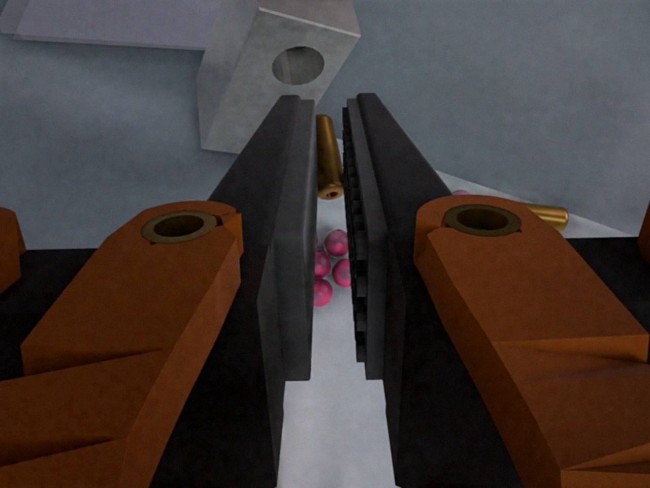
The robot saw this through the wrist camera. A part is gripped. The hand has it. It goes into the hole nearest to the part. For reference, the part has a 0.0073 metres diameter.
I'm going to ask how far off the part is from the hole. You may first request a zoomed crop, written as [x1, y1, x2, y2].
[170, 0, 420, 250]
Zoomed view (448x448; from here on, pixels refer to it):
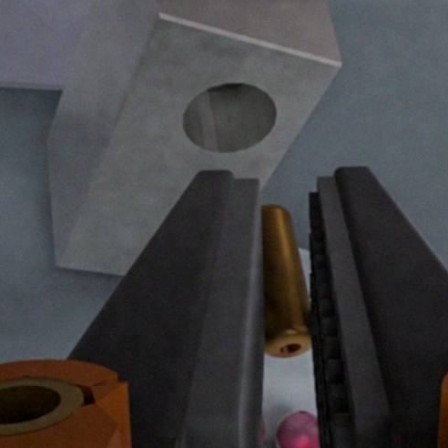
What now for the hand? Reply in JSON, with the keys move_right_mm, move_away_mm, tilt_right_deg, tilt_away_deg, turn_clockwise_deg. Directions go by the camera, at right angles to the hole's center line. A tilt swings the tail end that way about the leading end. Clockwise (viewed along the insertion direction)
{"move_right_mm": -2.1, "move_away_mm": -2.1, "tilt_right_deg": -1, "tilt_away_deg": -4, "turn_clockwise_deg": 0}
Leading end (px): [263, 217]
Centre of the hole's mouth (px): [229, 119]
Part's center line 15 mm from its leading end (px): [284, 316]
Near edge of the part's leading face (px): [261, 201]
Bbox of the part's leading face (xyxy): [236, 200, 291, 232]
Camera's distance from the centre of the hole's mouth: 13.2 cm
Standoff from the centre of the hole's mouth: 15.6 mm
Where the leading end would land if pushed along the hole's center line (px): [246, 127]
